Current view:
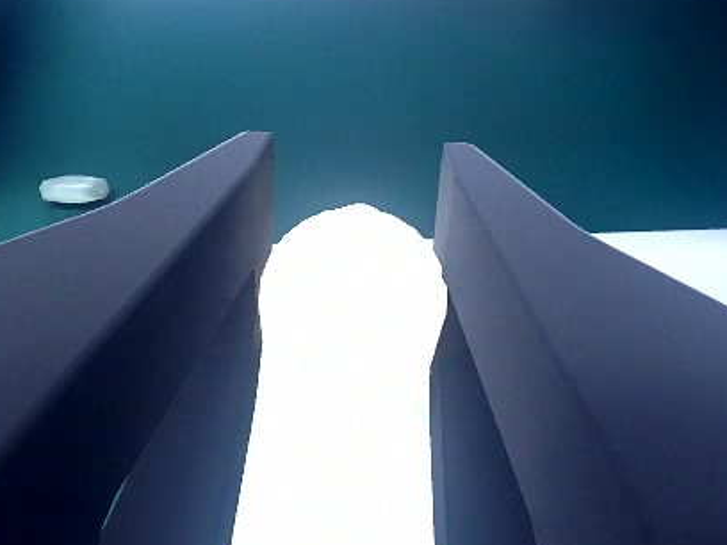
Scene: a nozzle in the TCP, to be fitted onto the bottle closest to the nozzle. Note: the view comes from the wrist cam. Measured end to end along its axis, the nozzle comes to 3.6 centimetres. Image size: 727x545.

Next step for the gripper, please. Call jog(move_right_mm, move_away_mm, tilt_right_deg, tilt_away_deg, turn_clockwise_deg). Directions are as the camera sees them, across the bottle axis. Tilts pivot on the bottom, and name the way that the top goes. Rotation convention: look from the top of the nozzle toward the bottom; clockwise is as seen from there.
jog(-8.0, -2.2, 0, 17, 0)
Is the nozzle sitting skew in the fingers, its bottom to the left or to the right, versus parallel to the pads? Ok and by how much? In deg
1° right
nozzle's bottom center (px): x=349, y=343
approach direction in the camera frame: [0.04, 0.62, 0.78]
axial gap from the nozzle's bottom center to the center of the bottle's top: 18.6 mm
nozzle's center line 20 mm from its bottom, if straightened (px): x=336, y=226
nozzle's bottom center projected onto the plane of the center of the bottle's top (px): x=358, y=426
